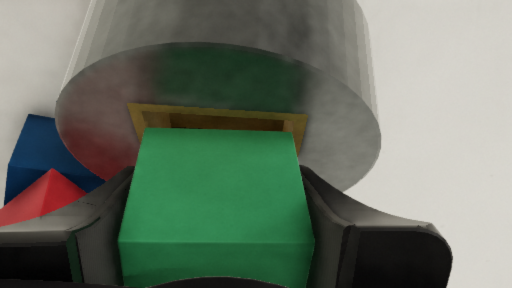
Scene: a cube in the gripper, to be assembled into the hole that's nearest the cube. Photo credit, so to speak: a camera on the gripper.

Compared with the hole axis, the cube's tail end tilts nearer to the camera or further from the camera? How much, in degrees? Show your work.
If it were straight, the cube would be seen about 64° from end-on
It's seen about 41° from end-on
Its tail end leans 64 - 41 = 23° nearer to the camera, so its leading end points further from the camera
=> nearer, 23 deg
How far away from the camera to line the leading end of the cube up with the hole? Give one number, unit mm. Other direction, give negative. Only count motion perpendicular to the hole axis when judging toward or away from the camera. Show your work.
Leading end at (217, 184), hole at (219, 154)
Gap along the axis ≈ 13.2 mm
Pushed straight in, it lands at (220, 153)
Its miss has a component of 0.7 px nearer to the camera
Scale that way ≈ 1.28 px/mm
Offset = 0.7 / 1.28 = 0.5 mm
=> +0.5
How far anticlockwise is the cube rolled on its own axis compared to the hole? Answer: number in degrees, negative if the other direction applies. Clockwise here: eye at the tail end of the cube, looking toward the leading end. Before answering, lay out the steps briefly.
Across its leading end, its midline runs from (149, 183) to (284, 186)
Matched to the hole, that would run from (149, 184) to (284, 184)
So it's rolled about 2° clockwise
=> -2
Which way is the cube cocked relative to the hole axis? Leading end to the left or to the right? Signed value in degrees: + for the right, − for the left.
-3
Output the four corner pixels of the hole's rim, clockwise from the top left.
(140, 110), (294, 120), (280, 187), (161, 180)
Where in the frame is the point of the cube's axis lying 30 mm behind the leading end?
(216, 247)
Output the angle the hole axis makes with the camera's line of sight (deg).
61 deg
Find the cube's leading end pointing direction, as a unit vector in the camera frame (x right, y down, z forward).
[-0.05, -0.59, 0.81]
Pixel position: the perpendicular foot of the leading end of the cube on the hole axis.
(216, 185)
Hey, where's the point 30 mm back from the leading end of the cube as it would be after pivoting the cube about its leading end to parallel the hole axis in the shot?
(209, 265)
